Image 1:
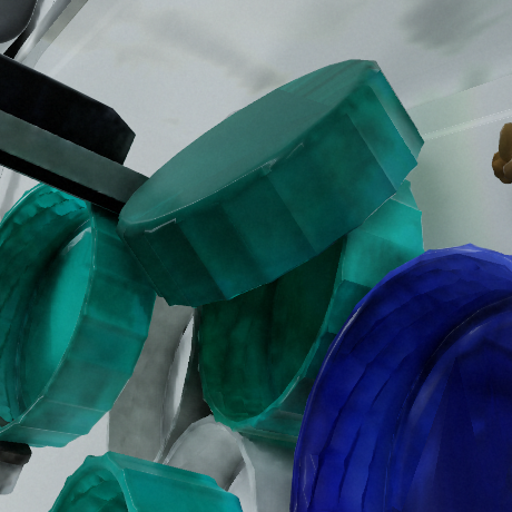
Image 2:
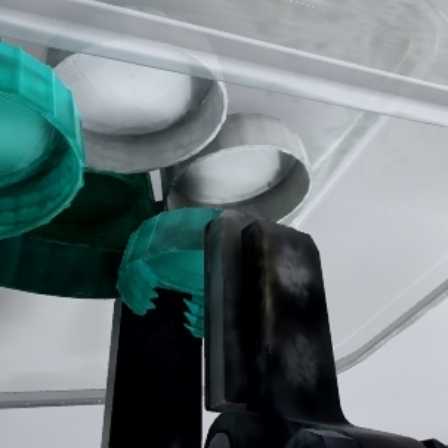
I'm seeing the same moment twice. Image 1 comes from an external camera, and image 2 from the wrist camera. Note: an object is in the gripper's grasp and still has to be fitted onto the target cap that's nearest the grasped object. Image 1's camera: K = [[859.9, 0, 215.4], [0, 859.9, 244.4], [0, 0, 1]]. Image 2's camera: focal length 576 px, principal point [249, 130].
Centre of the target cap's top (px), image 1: [146, 370]
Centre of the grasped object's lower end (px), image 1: [83, 323]
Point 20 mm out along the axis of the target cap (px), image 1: [33, 343]
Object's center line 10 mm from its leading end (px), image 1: [28, 304]
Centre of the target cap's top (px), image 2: [239, 195]
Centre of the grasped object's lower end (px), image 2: [211, 254]
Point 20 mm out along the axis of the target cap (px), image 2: [255, 263]
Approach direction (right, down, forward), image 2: [-0.20, -0.74, 0.65]
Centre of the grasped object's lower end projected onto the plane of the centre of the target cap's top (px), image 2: [202, 203]
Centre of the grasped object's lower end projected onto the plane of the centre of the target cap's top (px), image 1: [169, 344]
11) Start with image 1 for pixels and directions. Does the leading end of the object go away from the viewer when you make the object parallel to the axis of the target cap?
No
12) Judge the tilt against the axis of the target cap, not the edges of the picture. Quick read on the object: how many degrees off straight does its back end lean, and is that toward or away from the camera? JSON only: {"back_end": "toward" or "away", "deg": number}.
{"back_end": "toward", "deg": 15.9}
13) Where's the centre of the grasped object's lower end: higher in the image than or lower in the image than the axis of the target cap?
Higher
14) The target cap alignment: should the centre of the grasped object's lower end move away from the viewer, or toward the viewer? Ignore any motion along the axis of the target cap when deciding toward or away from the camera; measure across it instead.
Away
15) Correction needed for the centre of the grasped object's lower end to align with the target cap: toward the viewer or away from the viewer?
Away
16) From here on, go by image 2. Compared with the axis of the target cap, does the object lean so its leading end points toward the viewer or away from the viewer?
Away
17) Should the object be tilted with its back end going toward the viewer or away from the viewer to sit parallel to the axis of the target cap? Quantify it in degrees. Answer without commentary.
4.9° away
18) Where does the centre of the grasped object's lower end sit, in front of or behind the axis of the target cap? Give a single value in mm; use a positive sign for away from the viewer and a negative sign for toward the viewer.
0
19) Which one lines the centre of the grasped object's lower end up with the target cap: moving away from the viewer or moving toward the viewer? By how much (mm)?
0 mm
